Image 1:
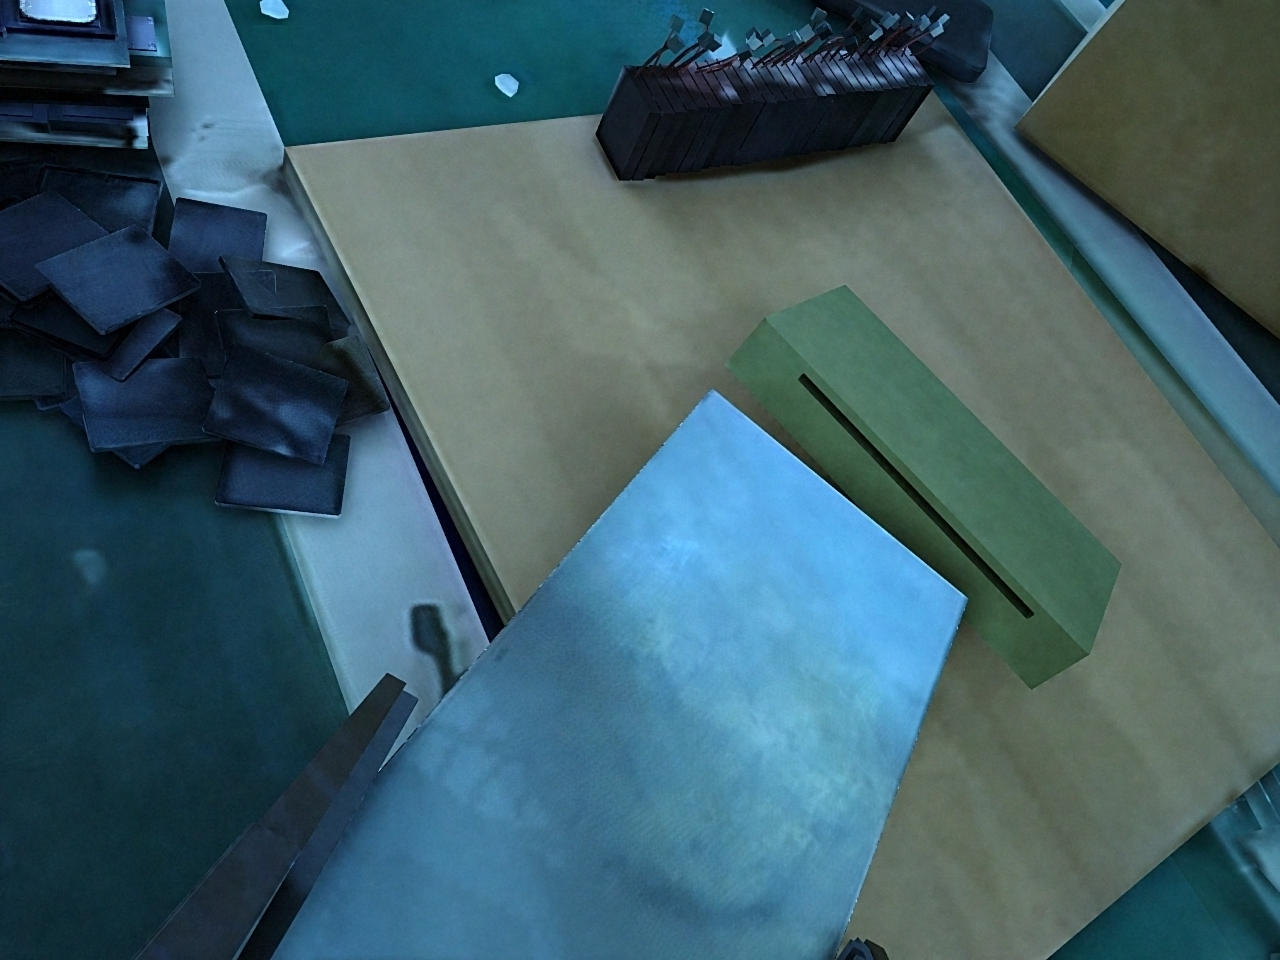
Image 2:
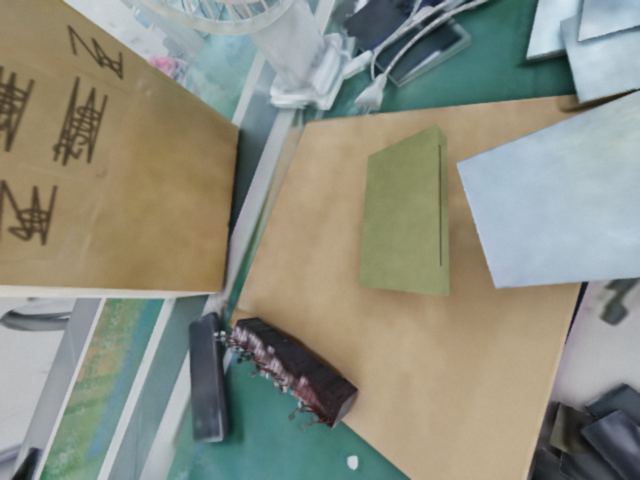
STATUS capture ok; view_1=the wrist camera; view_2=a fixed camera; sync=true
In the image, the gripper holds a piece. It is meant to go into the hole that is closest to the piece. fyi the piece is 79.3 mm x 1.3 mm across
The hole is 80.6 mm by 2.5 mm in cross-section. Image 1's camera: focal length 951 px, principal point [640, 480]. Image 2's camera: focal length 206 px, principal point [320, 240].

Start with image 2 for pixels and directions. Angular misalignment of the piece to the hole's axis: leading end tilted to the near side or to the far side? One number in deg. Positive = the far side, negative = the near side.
-13.6

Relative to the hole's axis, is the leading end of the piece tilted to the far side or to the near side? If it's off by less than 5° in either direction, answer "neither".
Near side

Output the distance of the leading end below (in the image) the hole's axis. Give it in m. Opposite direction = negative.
0.013

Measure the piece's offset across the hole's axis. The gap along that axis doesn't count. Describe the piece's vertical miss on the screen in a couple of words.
Too far down

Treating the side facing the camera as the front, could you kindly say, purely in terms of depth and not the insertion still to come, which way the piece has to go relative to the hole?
Toward the front

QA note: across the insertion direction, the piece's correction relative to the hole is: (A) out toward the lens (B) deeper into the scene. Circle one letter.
A

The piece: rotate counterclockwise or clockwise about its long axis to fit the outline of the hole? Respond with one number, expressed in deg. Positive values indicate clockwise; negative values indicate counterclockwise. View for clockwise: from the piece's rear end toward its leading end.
1.1

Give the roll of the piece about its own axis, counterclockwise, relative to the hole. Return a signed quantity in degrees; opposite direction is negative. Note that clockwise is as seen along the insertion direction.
1.1
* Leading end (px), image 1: [838, 494]
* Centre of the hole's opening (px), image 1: [912, 493]
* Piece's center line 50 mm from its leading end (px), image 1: [758, 631]
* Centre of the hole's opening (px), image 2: [440, 202]
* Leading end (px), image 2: [473, 219]
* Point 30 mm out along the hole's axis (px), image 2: [503, 189]
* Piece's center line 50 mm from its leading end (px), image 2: [610, 185]
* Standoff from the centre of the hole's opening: 0.015 m
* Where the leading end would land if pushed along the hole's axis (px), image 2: [444, 222]
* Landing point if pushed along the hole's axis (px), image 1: [860, 474]

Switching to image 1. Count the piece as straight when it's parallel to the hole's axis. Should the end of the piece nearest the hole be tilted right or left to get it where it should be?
right

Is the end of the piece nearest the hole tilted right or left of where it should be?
left
